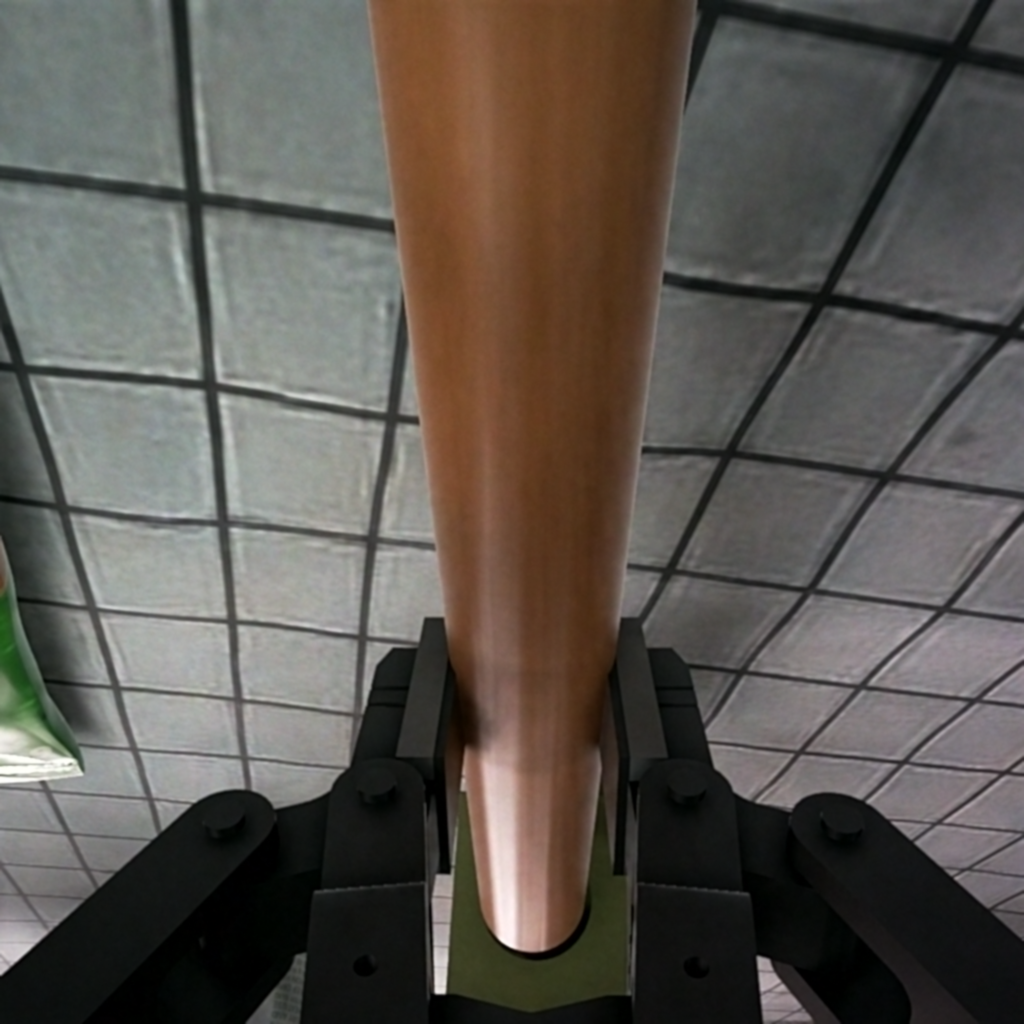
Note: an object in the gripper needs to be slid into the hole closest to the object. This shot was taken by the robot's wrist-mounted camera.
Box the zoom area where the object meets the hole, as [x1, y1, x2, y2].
[390, 714, 700, 1024]
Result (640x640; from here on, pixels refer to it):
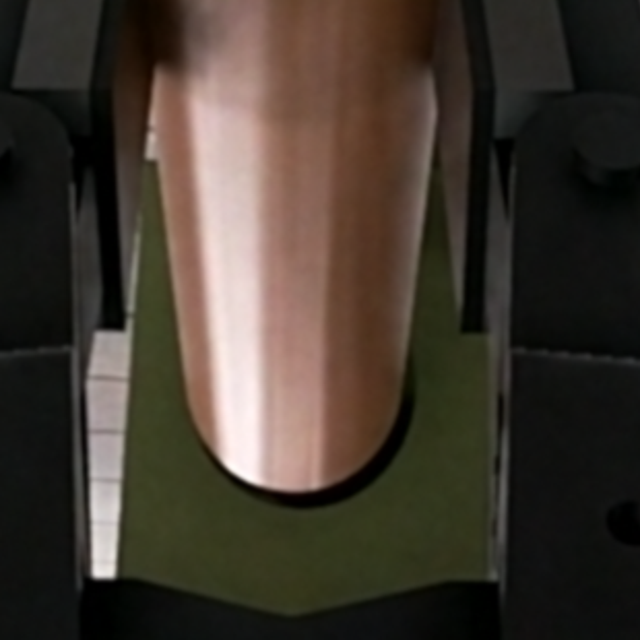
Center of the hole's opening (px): [301, 383]
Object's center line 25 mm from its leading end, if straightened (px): [265, 362]
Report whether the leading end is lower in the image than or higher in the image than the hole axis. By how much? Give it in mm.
1 mm lower
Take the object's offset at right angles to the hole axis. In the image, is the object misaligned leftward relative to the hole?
No
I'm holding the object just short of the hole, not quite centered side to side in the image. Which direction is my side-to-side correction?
Leftward.
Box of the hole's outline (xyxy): [188, 264, 416, 508]
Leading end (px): [293, 380]
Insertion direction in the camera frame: [0.14, 0.43, 0.89]
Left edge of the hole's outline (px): [187, 385]
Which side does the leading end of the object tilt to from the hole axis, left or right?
Left
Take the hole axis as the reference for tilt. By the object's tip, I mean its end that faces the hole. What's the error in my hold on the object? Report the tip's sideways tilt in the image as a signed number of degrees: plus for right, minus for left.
-7.2°
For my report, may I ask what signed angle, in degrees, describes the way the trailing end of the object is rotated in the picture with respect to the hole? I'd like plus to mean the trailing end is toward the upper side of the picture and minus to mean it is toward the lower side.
+13.3°
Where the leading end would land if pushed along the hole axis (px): [310, 392]
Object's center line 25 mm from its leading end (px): [294, 308]
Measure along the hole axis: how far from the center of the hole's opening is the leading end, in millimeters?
Can't tell exactly when looking along the axis: probably 0 to 26 mm. A look from the side would settle it.
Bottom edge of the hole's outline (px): [302, 510]
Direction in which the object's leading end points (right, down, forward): [0.01, 0.63, 0.78]
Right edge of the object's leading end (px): [401, 384]
